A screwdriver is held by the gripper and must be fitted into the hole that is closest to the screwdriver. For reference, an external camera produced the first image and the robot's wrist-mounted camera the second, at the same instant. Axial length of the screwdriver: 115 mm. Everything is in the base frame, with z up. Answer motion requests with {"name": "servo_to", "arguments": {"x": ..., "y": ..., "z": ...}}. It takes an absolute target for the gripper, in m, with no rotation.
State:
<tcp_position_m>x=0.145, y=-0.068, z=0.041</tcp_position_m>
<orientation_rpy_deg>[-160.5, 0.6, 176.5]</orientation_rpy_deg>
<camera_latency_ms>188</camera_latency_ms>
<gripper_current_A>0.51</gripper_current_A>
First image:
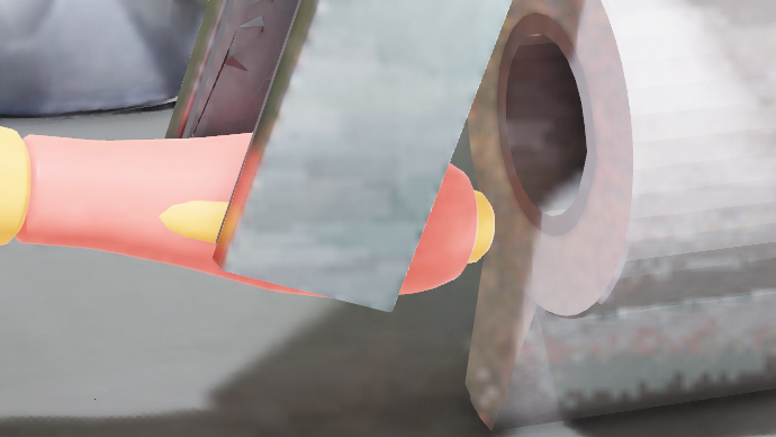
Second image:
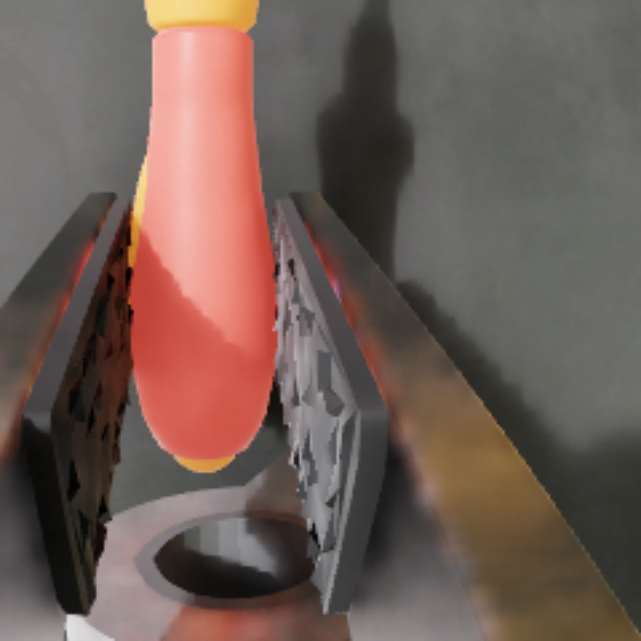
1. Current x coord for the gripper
0.145 m
